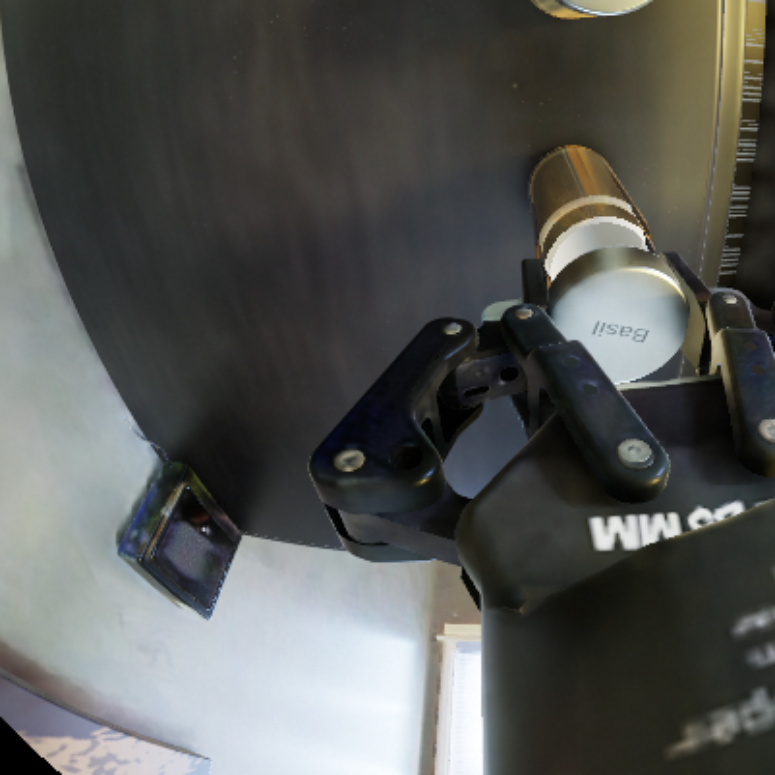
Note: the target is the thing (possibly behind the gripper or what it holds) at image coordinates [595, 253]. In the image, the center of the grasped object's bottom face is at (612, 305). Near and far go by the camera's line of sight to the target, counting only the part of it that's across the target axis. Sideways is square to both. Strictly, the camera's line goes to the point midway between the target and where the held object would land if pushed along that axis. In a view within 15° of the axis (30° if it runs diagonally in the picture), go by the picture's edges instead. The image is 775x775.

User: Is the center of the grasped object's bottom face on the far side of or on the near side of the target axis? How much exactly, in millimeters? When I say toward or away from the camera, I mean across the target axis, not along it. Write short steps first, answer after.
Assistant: Leading end at (612, 305), target at (595, 253)
Gap along the axis ≈ 28.9 mm
Pushed straight on, it lands at (597, 262)
Its miss has a component of 9.3 px to the far side
Scale that way ≈ 2.36 px/mm
Offset = 9.3 / 2.36 = 3.9 mm
Final answer: 3.9 mm to the far side
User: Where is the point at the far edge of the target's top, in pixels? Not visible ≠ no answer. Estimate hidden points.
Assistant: (611, 299)
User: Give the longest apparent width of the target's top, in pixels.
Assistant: 115
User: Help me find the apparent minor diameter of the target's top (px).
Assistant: 101
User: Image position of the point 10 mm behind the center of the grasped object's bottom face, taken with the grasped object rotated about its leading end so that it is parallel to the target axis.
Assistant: (618, 323)
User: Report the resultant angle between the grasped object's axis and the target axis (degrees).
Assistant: 1
